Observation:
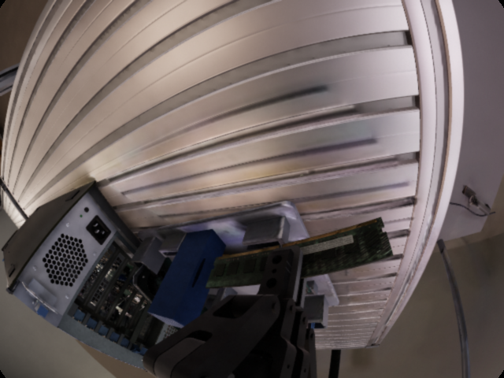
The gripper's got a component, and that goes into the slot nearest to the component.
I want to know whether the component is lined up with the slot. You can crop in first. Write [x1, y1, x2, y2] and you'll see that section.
[150, 150, 360, 360]
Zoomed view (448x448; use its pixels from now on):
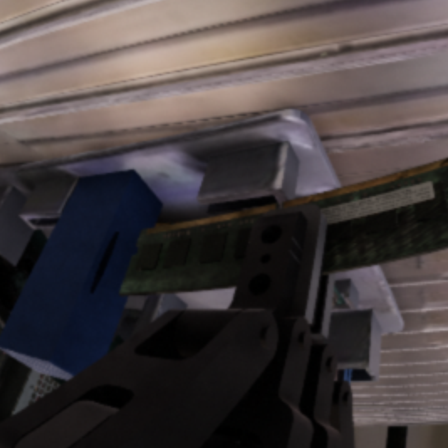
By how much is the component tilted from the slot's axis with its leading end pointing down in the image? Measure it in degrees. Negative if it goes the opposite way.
5
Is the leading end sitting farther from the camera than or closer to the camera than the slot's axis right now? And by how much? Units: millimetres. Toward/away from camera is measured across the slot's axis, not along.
closer, 0.1 mm
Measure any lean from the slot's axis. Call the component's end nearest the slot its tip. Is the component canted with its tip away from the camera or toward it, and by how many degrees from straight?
Tip away from the camera, 2°
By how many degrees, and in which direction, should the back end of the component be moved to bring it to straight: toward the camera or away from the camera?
2°, away from the camera
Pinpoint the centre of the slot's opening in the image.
(105, 260)
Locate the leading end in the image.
(131, 261)
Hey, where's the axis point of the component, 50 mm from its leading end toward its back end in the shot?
(245, 245)
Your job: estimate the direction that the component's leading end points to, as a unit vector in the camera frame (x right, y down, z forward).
[-0.85, 0.31, 0.43]
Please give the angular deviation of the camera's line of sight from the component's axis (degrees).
48°
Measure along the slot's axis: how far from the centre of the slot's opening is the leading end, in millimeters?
14.1 mm
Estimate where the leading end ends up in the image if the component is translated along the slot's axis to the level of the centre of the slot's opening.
(105, 261)
